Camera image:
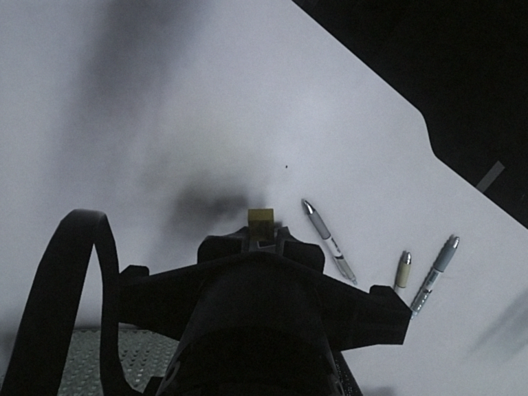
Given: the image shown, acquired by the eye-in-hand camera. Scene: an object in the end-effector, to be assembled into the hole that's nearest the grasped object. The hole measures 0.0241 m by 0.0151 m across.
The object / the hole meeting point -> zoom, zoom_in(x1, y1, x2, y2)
zoom_in(210, 170, 310, 270)
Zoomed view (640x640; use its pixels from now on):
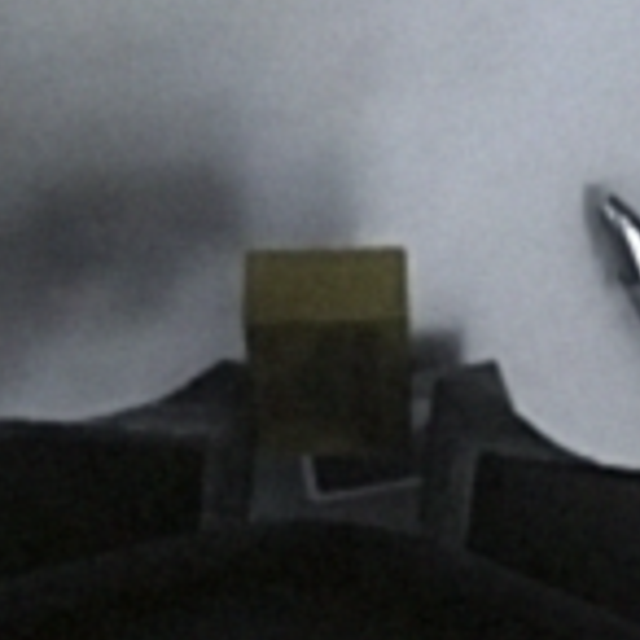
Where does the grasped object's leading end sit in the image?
(335, 420)
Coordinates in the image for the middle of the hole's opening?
(384, 446)
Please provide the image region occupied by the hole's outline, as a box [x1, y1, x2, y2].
[303, 400, 469, 495]
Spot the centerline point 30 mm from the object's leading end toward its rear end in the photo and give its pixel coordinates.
(326, 294)
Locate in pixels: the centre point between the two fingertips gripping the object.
(333, 436)
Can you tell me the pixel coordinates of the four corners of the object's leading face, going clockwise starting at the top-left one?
(263, 387), (406, 382), (411, 454), (261, 460)
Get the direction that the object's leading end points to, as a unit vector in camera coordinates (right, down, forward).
[0.03, 0.68, 0.73]
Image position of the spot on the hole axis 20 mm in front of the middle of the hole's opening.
(382, 358)
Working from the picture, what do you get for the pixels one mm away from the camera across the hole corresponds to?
4.8
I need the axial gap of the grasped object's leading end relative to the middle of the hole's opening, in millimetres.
18 mm
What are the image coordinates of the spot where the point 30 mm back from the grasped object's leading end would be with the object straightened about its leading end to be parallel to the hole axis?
(326, 266)
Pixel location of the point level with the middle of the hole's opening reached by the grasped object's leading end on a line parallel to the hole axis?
(340, 499)
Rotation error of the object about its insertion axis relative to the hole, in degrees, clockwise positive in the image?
+9
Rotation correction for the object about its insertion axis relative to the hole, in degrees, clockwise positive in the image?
-9
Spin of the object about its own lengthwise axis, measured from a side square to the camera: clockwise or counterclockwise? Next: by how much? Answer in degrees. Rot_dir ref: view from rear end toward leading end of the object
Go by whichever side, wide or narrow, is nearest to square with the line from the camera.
clockwise, 2°
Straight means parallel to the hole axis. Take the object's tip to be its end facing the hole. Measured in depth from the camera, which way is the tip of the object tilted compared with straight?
Away from the camera
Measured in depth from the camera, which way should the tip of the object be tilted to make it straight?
Toward the camera
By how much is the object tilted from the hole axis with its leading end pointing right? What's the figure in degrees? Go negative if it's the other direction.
0
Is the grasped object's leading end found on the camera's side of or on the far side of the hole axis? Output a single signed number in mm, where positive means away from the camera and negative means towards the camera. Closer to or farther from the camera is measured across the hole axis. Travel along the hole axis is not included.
-10
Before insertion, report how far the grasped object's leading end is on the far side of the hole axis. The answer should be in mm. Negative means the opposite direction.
-10
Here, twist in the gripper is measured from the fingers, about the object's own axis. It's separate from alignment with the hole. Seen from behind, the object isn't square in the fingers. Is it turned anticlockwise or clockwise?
anticlockwise
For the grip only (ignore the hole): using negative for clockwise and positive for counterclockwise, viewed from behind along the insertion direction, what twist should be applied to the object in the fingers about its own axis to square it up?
-5°
